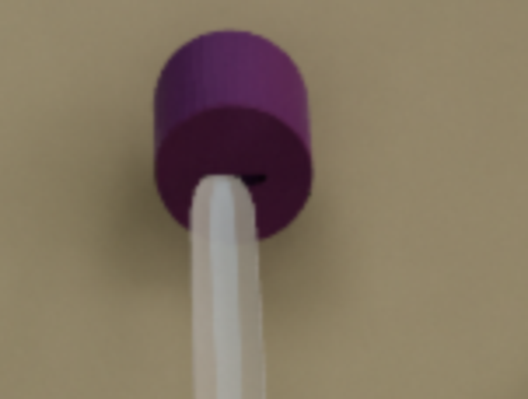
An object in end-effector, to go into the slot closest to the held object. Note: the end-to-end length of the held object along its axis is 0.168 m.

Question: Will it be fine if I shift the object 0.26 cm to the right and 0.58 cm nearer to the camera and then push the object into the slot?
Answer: Not yet. That move goes the wrong way. Swing the object's rear end 6° further from the camera, pivoting on its leading end. Move the object 0.26 cm to the right and 0.58 cm further from the camera. Then guide it straight in.
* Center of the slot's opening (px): [234, 181]
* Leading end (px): [221, 176]
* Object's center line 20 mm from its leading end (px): [225, 258]
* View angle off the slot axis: 44°
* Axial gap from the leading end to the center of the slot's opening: 0.47 cm
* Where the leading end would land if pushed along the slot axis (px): [220, 155]
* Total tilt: 6°
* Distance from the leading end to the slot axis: 0.63 cm
